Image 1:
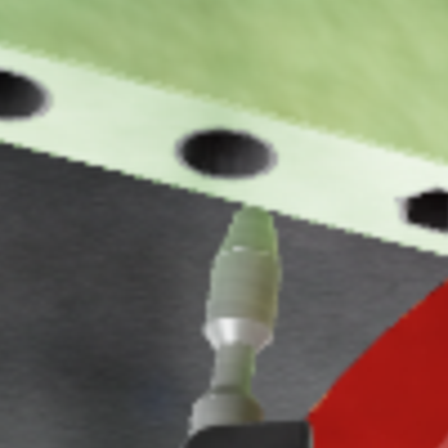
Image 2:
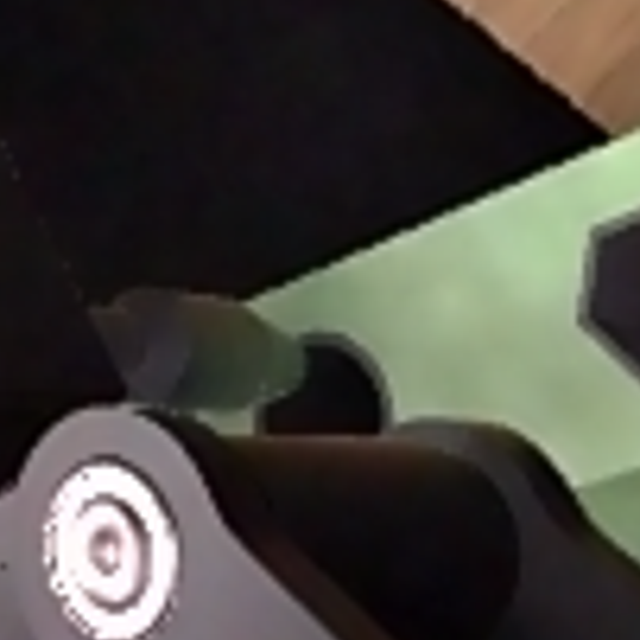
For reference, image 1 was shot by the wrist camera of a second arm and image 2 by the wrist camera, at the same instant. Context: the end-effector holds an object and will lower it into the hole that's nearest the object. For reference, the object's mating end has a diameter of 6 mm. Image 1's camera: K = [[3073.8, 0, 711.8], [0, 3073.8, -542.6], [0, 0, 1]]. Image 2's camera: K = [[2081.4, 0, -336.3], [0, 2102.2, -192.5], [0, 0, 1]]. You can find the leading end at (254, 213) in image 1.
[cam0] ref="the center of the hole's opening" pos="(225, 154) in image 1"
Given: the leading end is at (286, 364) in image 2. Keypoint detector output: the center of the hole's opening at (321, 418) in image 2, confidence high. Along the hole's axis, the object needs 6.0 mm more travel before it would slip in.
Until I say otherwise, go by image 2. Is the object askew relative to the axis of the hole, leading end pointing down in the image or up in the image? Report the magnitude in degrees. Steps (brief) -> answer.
Leading end at (286, 364)
10 mm back along its center line: (164, 348)
If it were straight, that would be at (164, 347)
The difference has a component of 1.2 px down in the image
At about 19.71 px/mm, that's 1.2 / 19.71 = 0.1 mm
Its tail end leans asin(0.1 / 10) = 1° that way, so its leading end points up in the image
=> up, 1°
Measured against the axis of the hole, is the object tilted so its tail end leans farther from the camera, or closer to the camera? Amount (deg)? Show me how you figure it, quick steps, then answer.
If it were straight, the object would be seen about 38° from end-on
It's seen about 38° from end-on
Its tail end leans 38 - 38 = 0°
=> 0°
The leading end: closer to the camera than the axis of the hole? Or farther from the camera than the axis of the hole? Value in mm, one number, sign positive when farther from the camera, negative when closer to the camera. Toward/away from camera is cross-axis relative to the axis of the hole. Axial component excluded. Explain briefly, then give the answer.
Image 2: leading end at (286, 364), hole at (321, 418)
Image 1: leading end at (254, 213), hole at (225, 154)
Let g be the gap along the axis, d the offset away from image 2's camera, and s the offset downward in image 2
s ≈ -2.7 mm
In image 2 it looks 2.0 mm out along the axis: 0.6 g + 0.8 d + 0.01 s = 2.0
In image 1 it looks 4.9 mm out along the axis: 0.87 g - 0.31 d + 0.38 s = 4.9
Solving: g = 6.1 mm, d = -2.0 mm
=> -2.0
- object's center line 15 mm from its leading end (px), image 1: (234, 368)
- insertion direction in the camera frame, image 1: [0.02, -0.73, 0.68]
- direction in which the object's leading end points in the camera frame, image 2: [0.80, 0.23, 0.55]
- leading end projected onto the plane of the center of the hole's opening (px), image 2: (354, 373)
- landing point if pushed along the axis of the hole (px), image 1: (261, 154)
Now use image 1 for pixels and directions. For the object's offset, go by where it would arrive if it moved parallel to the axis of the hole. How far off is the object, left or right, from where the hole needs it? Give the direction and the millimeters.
3.3 mm right
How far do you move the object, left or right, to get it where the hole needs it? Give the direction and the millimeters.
3.3 mm left
